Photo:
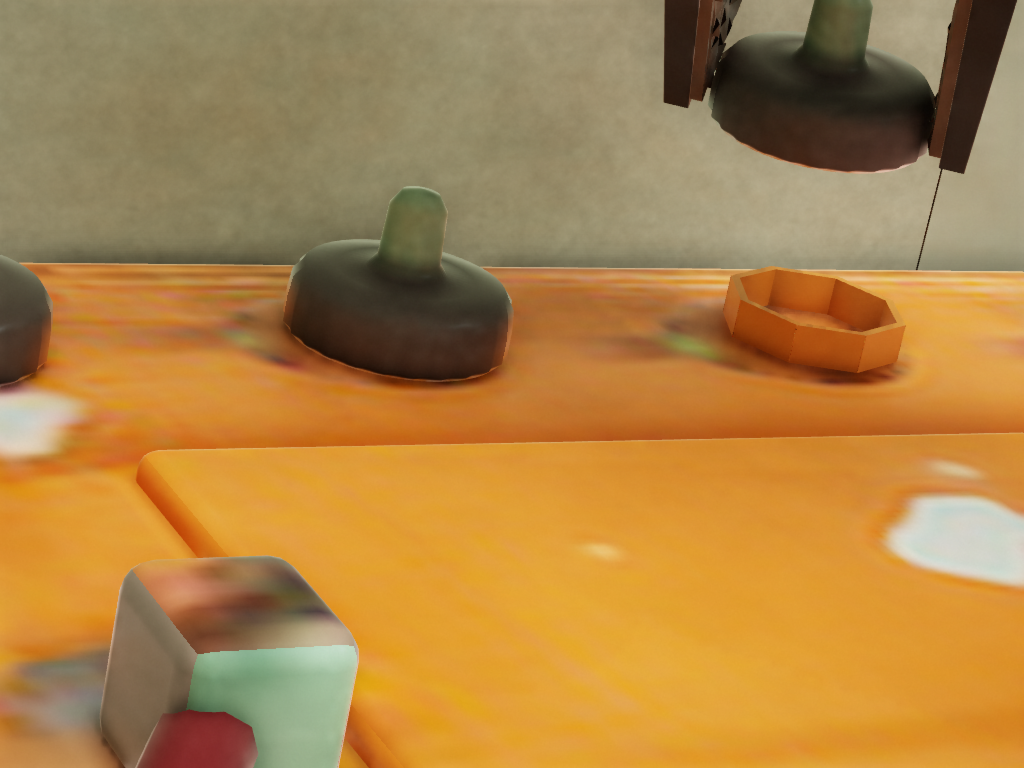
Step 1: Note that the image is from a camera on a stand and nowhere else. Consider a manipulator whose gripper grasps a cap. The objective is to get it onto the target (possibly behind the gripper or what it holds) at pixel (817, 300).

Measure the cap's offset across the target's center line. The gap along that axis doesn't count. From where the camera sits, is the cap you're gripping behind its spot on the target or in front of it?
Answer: In front
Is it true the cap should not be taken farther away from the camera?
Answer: No
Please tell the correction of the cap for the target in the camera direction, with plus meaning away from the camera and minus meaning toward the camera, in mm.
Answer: +13.6 mm
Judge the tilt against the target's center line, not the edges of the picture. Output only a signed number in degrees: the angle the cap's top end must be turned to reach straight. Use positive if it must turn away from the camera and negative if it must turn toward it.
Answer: 6
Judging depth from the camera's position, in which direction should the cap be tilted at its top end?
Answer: Away from the camera's position
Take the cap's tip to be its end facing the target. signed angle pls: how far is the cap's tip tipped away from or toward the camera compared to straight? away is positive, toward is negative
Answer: +6°
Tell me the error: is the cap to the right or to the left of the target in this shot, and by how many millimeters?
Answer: To the left, 6.5 millimeters
